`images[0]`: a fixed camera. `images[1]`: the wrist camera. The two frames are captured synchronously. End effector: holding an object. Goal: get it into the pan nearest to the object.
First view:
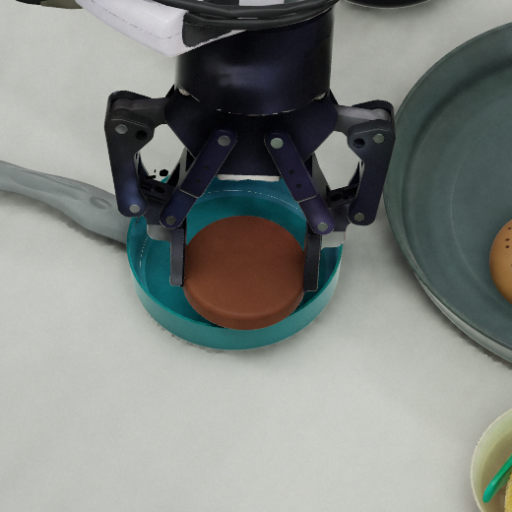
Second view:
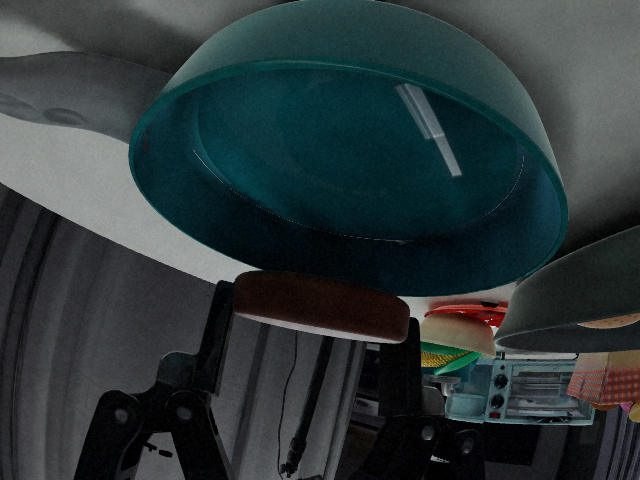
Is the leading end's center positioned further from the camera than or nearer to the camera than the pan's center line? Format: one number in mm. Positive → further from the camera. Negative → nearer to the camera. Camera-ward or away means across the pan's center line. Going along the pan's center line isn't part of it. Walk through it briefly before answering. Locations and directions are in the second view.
The second view: leading end at (324, 294), pan at (336, 245)
The first view: leading end at (244, 279), pan at (234, 239)
Let g be the gap along the axis, d the offset away from the second view's camera, and s the offset to the right in the second view
s ≈ -0.8 mm
In the second view it looks 18.5 mm out along the axis: 0.94 g + 0.33 d = 18.5
In the first view it looks -20.8 mm out along the axis: 0.6 g - 0.79 d + 0.13 s = -20.8
Solving: g = 8.3 mm, d = 32.5 mm
Answer: 32.5
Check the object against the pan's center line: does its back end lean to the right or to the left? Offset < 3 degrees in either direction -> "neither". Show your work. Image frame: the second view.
Leading end at (324, 294)
10 mm back along its center line: (319, 321)
If it were straight, that would be at (318, 321)
The difference has a component of 0.6 px to the right
At about 2.79 px/mm, that's 0.6 / 2.79 = 0.2 mm
Its back end leans asin(0.2 / 10) = 1° that way, so its leading end points to the left
Answer: neither
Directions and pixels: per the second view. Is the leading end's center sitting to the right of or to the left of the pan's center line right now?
left
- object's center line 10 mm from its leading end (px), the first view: (245, 268)
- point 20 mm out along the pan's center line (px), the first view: (234, 216)
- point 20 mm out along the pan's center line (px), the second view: (321, 319)
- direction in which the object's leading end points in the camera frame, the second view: [0.18, -0.93, 0.34]
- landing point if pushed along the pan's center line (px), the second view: (328, 274)
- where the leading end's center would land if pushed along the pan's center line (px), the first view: (245, 289)
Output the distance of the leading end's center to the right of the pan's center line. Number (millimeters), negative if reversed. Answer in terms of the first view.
4.7
